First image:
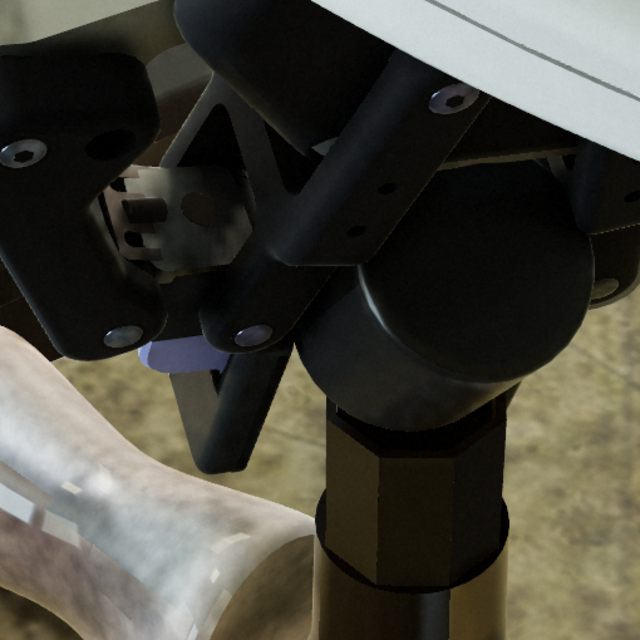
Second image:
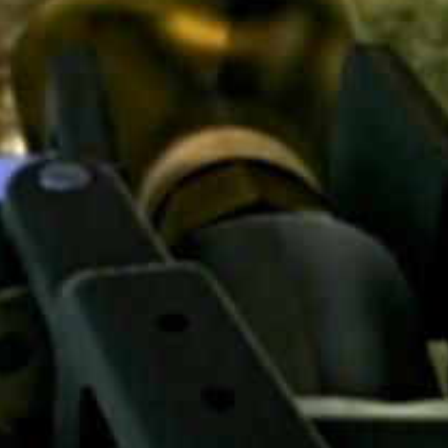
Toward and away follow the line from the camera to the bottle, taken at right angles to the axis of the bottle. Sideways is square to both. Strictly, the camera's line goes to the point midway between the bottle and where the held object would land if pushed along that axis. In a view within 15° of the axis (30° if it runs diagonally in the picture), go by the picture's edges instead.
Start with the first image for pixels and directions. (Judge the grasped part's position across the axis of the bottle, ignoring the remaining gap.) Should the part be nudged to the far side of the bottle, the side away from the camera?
No

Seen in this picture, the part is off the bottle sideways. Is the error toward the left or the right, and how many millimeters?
Toward the left, 3 mm

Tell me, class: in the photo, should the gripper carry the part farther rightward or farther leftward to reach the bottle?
It should carry it farther rightward.

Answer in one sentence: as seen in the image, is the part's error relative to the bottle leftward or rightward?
Its error is leftward.

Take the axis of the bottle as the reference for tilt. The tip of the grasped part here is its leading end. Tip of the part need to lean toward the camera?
Yes

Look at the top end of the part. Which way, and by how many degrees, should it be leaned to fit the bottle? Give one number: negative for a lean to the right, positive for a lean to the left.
+17°

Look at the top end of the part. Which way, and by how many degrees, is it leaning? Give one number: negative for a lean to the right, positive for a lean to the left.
-17°
